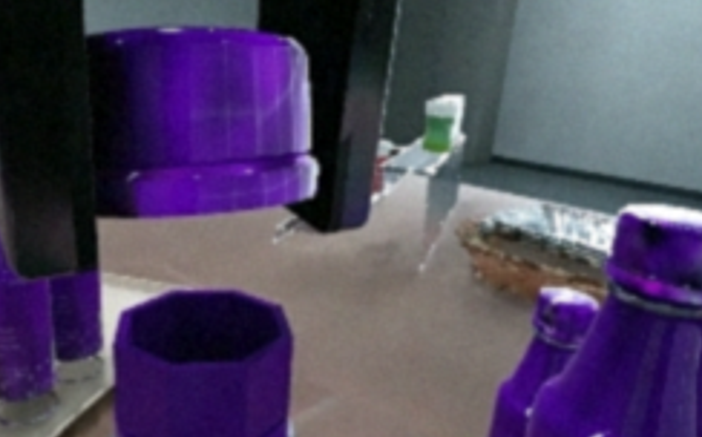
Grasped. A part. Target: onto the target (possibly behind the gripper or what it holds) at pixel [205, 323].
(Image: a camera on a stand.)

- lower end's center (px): [196, 196]
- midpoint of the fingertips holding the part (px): [190, 215]
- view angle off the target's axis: 63 degrees
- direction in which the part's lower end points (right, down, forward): [0.04, 0.98, 0.21]
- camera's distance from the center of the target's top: 7.6 cm
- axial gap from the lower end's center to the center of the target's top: 18.1 mm
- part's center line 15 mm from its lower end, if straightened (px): [196, 66]
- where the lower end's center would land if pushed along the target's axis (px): [196, 330]
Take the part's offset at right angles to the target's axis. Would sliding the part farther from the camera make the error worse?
No
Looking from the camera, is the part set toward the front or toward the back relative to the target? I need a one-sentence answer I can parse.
It is set toward the front.
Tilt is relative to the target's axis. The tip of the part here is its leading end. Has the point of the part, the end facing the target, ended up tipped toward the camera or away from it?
Toward the camera
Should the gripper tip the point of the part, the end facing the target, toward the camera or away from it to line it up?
Away from it
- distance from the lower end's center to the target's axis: 2.2 mm
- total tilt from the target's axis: 9 degrees
